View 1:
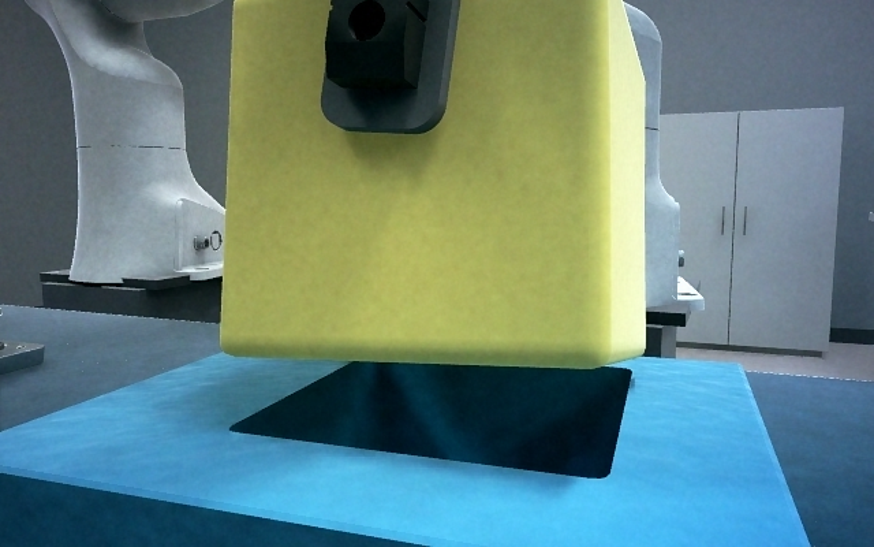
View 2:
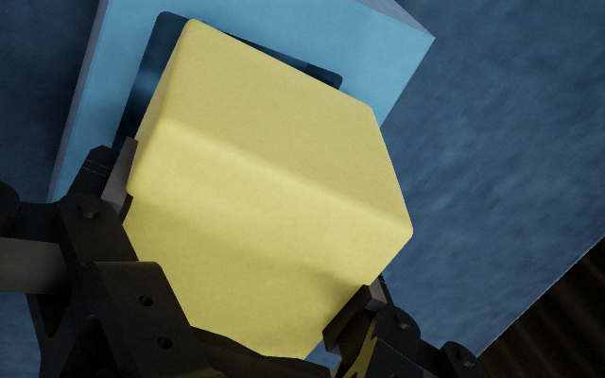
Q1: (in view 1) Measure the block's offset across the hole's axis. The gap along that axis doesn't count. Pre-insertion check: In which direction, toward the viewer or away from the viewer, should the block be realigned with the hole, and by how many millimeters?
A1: Away from the viewer, 6 mm

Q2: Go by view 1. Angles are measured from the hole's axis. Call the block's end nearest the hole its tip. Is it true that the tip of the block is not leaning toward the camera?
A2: No
